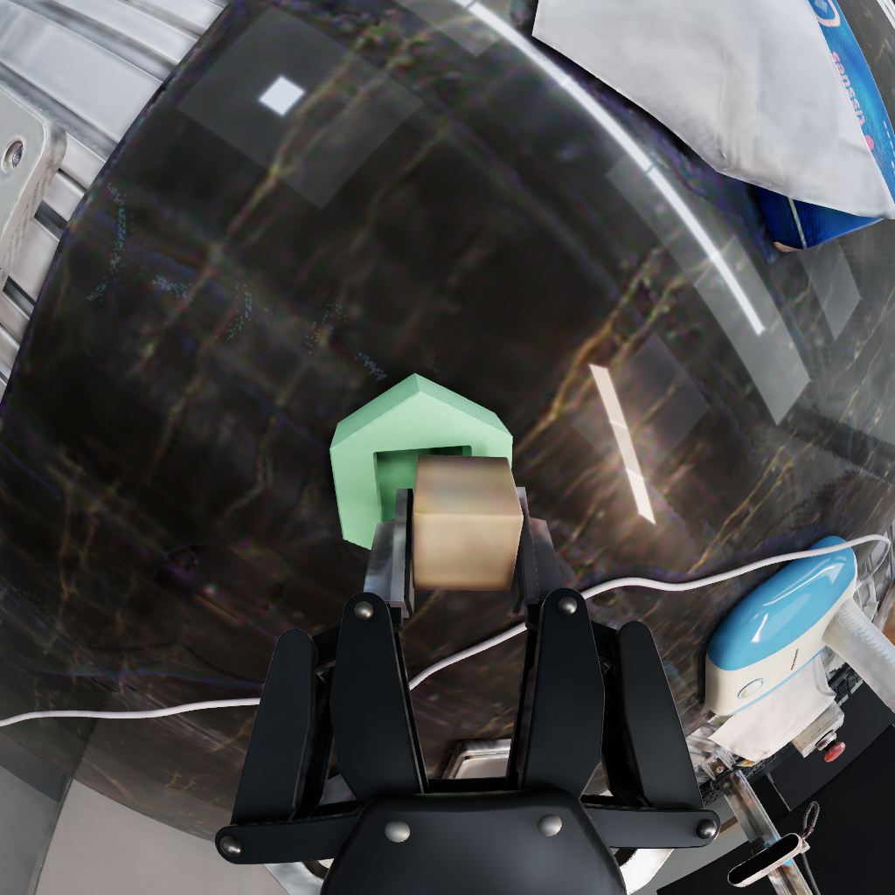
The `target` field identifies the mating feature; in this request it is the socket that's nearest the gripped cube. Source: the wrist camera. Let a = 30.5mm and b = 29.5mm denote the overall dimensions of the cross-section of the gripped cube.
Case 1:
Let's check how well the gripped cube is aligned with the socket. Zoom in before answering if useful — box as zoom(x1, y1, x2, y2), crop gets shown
zoom(260, 310, 590, 640)
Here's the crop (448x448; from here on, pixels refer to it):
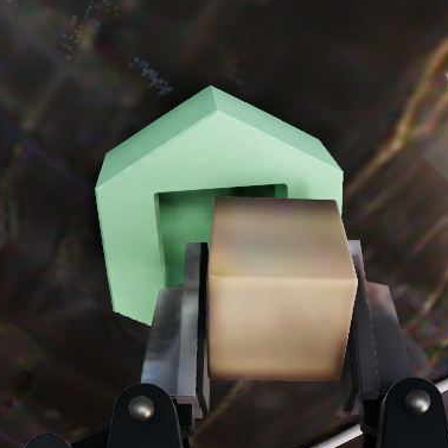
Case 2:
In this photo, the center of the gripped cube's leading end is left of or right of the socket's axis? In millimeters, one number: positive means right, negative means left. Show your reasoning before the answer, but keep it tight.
Leading end at (272, 246), socket at (223, 246)
Gap along the axis ≈ 3.3 mm
Pushed straight in, it lands at (270, 240)
Its miss has a component of 46.8 px right
Scale that way ≈ 3.81 px/mm
Offset = 46.8 / 3.81 = 12.3 mm
Answer: +12.3
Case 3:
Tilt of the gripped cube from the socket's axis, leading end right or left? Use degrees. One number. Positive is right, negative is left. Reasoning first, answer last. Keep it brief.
Leading end at (272, 246)
30 mm back along its center line: (277, 322)
If it were straight, that would be at (294, 310)
The difference has a component of 18.8 px left
At about 4.62 px/mm, that's 18.8 / 4.62 = 4.1 mm
Its rear end leans asin(4.1 / 30) = 8° that way, so its leading end points right
Answer: +8
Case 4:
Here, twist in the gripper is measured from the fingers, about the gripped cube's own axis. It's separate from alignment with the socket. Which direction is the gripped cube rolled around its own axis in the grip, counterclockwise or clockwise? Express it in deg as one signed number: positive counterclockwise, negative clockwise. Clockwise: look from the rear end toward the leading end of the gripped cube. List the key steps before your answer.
Across its leading end, its midline runs from (213, 244) to (330, 247)
Square in the fingers, that would run from (213, 247) to (331, 245)
So it's rolled about 3° clockwise
Answer: -3
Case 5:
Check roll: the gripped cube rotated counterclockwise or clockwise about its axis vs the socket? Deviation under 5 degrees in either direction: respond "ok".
ok
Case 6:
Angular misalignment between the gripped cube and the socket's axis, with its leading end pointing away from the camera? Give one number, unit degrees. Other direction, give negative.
-4
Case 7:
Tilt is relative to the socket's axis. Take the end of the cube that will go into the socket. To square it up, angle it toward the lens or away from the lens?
Away from the lens
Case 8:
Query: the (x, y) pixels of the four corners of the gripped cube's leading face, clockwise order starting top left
(214, 194), (337, 198), (325, 292), (213, 289)
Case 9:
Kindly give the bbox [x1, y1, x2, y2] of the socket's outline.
[153, 183, 287, 303]
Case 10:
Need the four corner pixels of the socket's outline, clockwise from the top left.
(153, 192), (287, 183), (287, 293), (165, 303)
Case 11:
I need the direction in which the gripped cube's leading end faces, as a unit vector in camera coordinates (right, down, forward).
[-0.01, -0.47, 0.88]
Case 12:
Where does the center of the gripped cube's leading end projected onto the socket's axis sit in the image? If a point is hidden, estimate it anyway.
(224, 252)
